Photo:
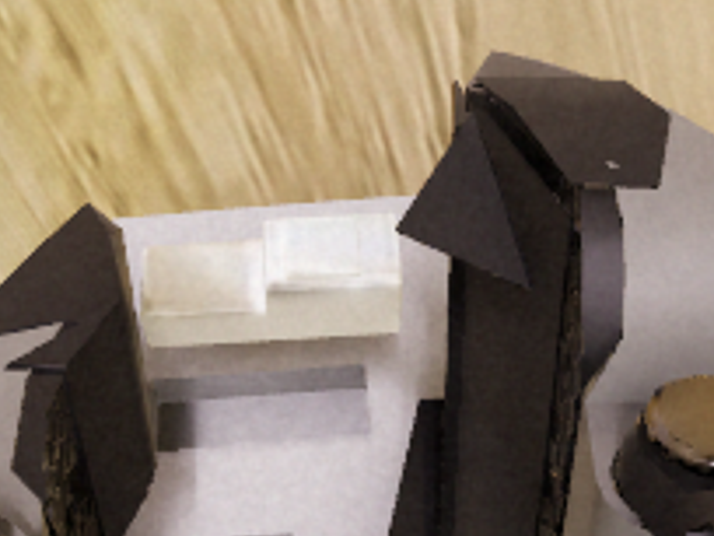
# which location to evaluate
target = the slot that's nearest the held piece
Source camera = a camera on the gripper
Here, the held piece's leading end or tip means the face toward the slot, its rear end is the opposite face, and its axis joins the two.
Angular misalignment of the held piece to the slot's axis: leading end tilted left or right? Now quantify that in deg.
Left, 1°

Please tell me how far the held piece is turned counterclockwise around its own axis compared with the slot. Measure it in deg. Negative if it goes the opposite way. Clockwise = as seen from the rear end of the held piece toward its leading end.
0

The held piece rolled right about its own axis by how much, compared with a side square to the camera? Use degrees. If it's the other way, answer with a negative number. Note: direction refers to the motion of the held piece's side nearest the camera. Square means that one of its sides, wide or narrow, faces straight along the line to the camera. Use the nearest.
-4

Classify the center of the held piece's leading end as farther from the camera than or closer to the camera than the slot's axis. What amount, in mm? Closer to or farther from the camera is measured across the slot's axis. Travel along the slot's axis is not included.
0 mm

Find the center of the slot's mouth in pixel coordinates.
[257, 407]

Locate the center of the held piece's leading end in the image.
[272, 305]

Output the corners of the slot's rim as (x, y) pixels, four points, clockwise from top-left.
[149, 379], [365, 364], [371, 436], [148, 452]

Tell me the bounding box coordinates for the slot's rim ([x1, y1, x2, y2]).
[148, 364, 371, 452]

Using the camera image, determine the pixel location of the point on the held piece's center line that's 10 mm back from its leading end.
[266, 248]

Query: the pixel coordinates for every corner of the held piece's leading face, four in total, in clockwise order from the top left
[151, 278], [392, 263], [400, 334], [149, 349]

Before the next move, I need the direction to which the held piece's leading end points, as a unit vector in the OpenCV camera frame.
[0.01, 0.51, 0.86]

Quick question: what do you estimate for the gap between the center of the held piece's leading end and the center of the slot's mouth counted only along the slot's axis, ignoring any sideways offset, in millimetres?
21 mm

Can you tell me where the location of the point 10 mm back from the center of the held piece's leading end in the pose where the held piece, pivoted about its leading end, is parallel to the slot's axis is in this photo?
[263, 249]

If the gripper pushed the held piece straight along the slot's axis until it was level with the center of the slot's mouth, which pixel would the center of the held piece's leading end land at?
[288, 401]

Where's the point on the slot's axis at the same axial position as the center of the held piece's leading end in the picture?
[237, 312]

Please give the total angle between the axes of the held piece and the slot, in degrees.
2°
